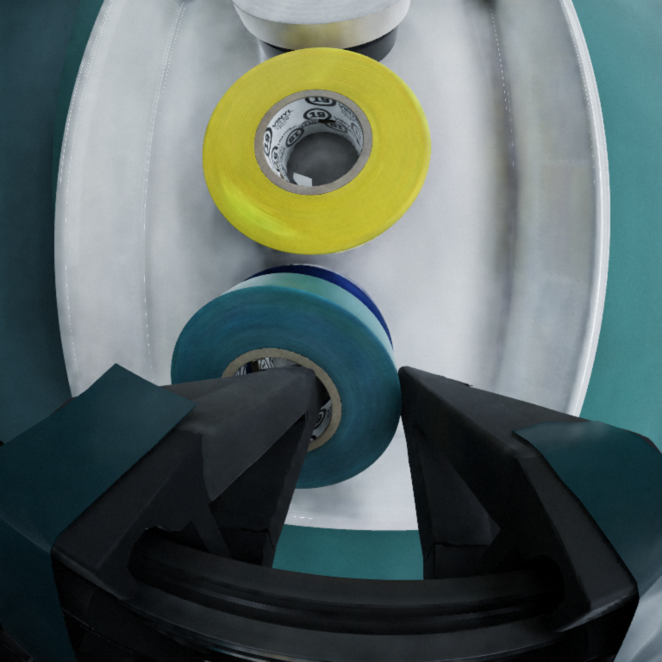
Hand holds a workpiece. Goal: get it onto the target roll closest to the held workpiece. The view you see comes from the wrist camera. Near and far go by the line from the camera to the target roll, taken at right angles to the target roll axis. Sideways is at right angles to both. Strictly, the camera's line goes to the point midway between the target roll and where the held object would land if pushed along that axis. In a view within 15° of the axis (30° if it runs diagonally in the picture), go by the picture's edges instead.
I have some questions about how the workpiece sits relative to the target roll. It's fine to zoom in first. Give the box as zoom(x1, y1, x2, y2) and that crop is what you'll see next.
zoom(100, 200, 410, 510)
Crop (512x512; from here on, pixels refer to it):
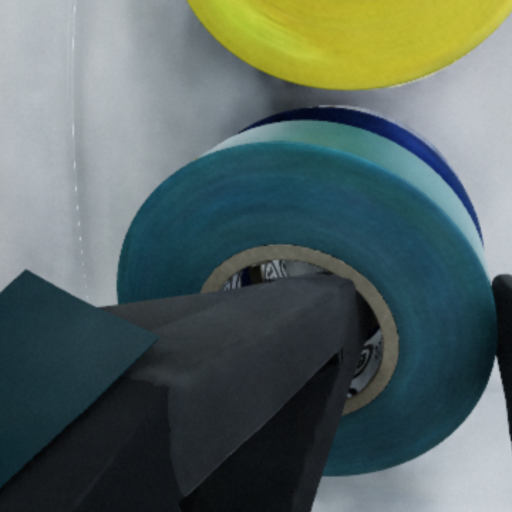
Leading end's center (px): (313, 292)
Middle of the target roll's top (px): (324, 269)
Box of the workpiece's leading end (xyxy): [158, 119, 488, 420]
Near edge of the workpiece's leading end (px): (393, 141)
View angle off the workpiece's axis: 31°
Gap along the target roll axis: 15 mm
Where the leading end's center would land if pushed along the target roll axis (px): (325, 269)
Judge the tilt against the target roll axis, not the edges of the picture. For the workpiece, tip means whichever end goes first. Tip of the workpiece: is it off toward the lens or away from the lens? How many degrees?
Toward the lens, 8°
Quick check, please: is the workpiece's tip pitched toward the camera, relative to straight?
Yes
